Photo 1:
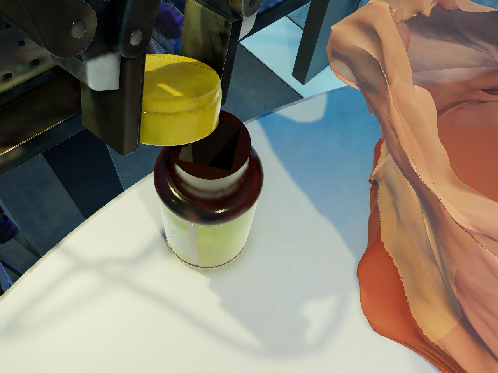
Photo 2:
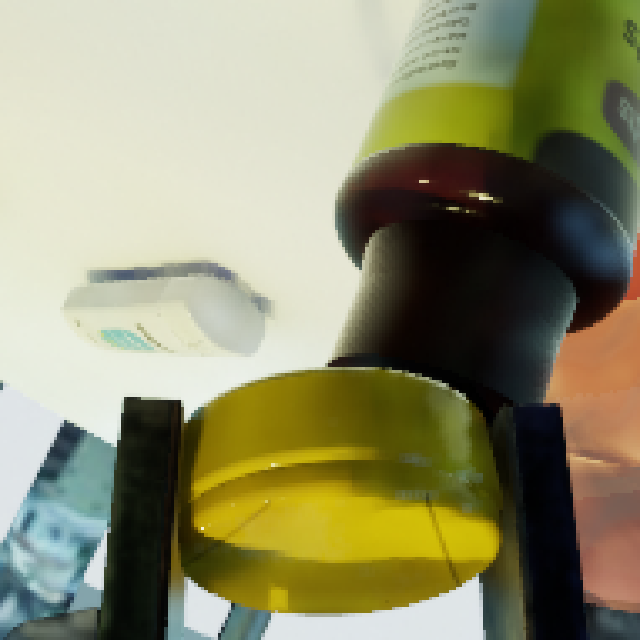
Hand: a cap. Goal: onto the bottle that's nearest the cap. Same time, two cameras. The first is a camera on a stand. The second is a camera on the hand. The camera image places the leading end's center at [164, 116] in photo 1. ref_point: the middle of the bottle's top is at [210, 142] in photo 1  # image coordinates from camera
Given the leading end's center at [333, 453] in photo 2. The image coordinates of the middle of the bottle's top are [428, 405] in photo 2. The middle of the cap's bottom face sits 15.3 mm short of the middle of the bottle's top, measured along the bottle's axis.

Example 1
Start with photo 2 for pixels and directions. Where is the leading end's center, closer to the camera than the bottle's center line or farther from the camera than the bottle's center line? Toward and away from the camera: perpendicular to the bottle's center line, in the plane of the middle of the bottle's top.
closer
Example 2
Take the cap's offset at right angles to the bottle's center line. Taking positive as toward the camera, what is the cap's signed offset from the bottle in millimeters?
+14.0 mm
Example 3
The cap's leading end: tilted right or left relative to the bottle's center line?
left
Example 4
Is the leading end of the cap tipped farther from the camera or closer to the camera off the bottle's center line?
farther
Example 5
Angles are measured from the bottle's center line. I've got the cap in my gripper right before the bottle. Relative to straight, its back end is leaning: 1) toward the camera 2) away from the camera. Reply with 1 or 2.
1
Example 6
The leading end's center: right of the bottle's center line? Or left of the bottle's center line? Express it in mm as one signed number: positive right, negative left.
-10.1
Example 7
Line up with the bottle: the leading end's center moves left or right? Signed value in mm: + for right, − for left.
10.1
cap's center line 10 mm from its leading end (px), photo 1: [164, 91]
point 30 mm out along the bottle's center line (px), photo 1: [212, 98]
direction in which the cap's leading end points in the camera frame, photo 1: [-0.10, 0.79, 0.61]
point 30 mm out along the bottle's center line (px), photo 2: [360, 593]
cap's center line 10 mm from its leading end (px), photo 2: [336, 521]
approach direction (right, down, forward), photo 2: [0.35, -0.75, 0.56]
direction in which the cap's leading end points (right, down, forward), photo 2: [-0.03, -0.62, 0.79]
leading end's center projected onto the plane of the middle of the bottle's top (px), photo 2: [372, 351]
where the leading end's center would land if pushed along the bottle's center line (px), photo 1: [167, 137]
